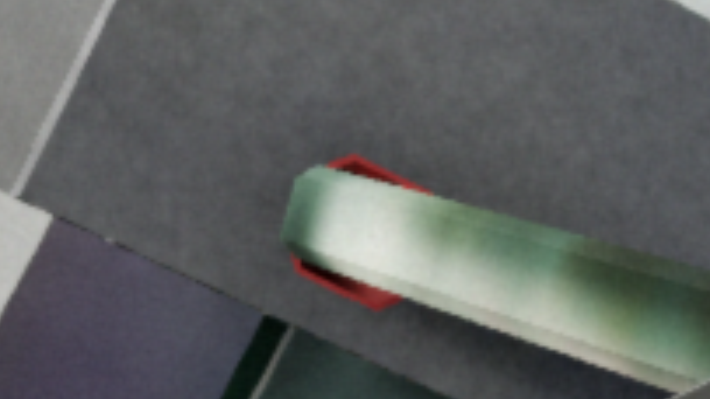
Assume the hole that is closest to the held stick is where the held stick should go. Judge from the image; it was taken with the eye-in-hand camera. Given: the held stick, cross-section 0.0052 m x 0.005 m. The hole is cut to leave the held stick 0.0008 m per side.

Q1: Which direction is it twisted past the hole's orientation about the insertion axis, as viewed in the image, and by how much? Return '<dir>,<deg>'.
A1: counterclockwise,10.7
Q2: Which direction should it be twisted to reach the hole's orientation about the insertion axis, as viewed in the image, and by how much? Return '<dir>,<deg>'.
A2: clockwise,10.7
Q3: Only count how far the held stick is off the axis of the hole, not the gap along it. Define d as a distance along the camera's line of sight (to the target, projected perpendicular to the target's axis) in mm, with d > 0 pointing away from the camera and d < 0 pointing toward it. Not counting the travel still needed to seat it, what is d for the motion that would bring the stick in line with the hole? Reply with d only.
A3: 5.0
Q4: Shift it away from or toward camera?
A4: Away
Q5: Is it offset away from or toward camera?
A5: Toward
